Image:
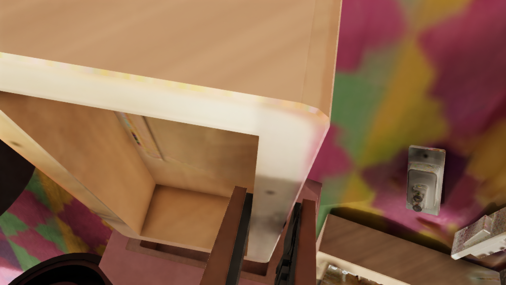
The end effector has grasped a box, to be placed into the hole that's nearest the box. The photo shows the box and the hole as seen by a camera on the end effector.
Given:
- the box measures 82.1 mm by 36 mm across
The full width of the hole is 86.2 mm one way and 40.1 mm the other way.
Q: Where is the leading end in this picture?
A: [203, 218]
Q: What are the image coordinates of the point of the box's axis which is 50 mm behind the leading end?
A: [193, 190]
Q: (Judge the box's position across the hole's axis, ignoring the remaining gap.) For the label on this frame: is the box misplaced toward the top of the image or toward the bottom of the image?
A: Bottom
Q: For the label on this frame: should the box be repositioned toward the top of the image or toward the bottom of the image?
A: Top
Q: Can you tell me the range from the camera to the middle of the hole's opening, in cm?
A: 25.5 cm
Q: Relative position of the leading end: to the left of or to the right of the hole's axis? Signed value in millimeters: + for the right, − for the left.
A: 4.1
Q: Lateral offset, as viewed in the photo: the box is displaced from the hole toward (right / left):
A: Right
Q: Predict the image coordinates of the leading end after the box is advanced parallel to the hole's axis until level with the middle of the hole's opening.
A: [214, 233]
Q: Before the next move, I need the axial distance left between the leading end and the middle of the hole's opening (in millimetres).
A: 33.4 mm
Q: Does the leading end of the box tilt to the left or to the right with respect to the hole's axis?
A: left
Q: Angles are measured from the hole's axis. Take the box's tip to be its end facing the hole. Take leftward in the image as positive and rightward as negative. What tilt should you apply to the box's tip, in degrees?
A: -8.5°
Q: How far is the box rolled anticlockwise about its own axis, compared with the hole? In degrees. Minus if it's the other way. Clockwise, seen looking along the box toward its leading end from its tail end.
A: 3.5
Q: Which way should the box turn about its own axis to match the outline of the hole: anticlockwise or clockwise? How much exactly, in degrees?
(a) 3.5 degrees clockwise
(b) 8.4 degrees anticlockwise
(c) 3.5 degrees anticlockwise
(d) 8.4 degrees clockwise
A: a
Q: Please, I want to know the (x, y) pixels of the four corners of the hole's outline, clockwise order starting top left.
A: [159, 190], [279, 214], [265, 276], [139, 246]
